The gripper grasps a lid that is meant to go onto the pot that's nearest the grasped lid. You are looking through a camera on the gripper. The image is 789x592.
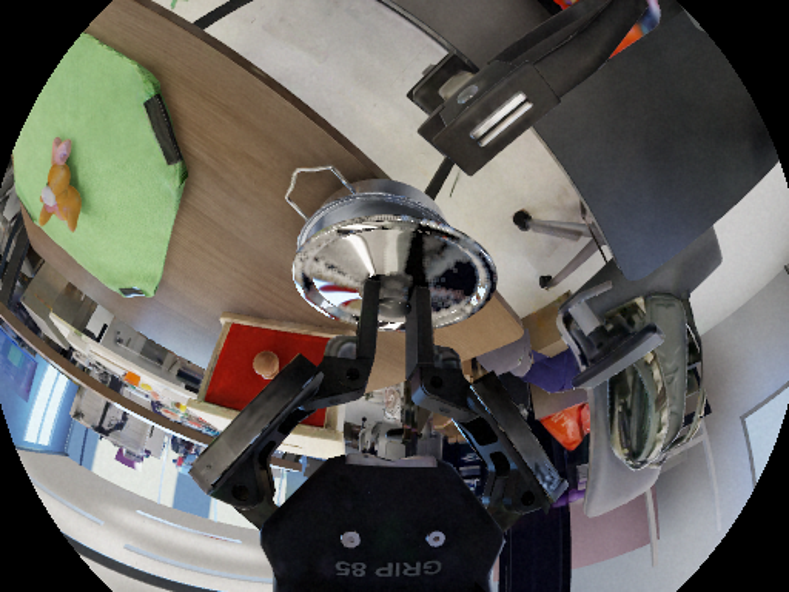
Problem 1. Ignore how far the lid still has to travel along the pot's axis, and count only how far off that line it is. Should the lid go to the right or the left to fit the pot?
It should go to the left.
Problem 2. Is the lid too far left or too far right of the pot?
right
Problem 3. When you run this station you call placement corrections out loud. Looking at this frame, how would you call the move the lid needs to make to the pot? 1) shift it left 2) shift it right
1
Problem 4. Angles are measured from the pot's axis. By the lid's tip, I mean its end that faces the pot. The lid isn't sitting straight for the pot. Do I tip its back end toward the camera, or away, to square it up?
Toward
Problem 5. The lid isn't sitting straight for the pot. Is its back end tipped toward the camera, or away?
Away
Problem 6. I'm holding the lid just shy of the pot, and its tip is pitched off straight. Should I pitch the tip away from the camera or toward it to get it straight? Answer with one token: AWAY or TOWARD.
AWAY
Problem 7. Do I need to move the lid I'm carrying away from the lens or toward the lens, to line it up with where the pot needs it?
I need to move it away from the lens.
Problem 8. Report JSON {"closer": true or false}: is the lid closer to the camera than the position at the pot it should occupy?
{"closer": true}
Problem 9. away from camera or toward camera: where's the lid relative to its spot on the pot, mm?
toward camera, 14.4 mm
